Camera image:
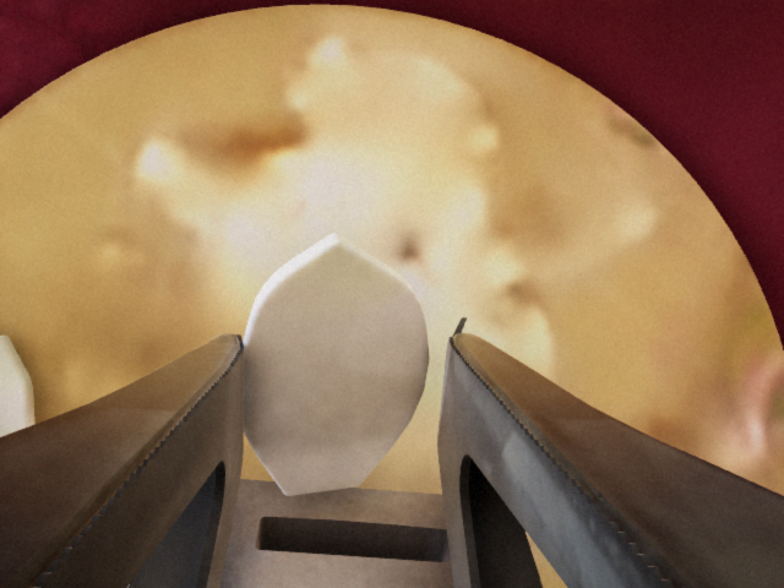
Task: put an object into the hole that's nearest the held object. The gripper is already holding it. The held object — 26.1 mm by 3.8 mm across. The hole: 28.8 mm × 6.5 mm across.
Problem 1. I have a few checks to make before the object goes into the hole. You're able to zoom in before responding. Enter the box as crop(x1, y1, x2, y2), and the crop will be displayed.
crop(100, 118, 570, 588)
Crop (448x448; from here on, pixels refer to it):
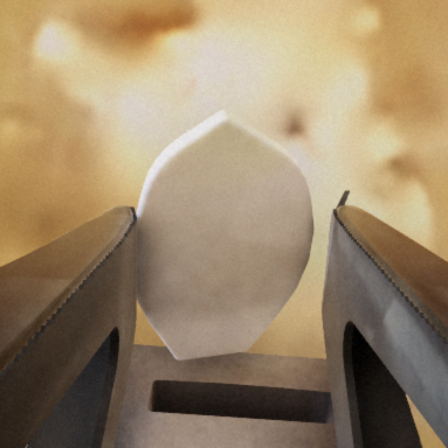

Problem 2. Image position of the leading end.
[209, 352]

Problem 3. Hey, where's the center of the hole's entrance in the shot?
[244, 400]

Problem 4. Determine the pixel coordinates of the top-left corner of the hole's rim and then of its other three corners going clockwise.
[152, 378], [333, 391], [337, 424], [147, 411]

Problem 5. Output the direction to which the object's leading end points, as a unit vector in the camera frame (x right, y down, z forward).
[-0.13, 0.88, 0.46]

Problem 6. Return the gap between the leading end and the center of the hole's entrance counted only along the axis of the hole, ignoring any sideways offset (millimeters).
4 mm

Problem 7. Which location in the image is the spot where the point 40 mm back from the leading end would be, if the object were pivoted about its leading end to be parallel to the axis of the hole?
[235, 125]

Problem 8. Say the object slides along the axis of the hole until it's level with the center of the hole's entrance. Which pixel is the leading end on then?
[206, 370]

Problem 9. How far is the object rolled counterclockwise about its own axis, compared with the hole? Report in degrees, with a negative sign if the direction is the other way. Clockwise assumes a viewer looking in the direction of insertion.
10.1

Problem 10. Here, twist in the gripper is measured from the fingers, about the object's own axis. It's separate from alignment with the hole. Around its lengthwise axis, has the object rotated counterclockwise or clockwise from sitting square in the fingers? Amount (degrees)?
Counterclockwise, 9.7°

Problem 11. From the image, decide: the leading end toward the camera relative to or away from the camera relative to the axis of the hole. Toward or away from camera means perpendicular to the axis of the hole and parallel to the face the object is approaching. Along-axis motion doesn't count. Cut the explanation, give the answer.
Away

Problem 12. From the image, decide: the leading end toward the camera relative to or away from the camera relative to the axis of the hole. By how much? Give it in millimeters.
Away, 5 mm

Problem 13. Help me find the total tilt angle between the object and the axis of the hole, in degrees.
0.8°
